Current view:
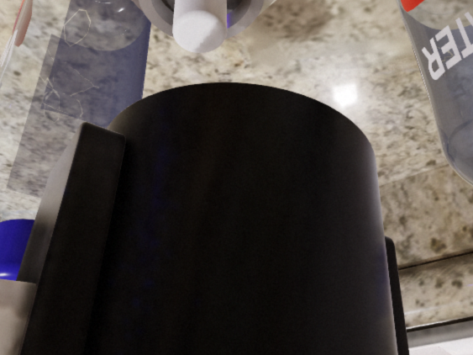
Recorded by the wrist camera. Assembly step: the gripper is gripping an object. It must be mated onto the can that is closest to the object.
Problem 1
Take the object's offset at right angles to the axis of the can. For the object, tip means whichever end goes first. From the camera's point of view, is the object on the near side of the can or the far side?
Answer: The far side.

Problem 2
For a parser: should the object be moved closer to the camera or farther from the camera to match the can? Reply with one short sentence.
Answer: It should be moved closer to the camera.

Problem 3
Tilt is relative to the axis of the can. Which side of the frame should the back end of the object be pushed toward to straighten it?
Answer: Right

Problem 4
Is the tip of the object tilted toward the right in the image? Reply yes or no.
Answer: yes

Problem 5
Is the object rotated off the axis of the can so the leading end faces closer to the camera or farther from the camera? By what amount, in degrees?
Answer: 1° closer

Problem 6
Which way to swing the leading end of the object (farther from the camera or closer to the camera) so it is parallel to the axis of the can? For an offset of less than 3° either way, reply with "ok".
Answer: ok

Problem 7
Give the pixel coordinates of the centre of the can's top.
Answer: (199, 35)

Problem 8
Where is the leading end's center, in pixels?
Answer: (235, 171)

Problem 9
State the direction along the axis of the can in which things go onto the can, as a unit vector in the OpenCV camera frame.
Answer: [0.02, -0.79, 0.62]

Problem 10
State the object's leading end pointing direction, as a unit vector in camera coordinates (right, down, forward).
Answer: [0.09, -0.80, 0.59]

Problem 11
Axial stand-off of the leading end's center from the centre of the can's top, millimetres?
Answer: 31.1 mm

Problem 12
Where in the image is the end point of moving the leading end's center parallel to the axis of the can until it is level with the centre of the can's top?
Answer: (232, 56)

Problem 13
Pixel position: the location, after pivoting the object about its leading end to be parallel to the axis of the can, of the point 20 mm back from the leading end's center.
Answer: (237, 270)

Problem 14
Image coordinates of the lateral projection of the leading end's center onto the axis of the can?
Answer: (195, 152)
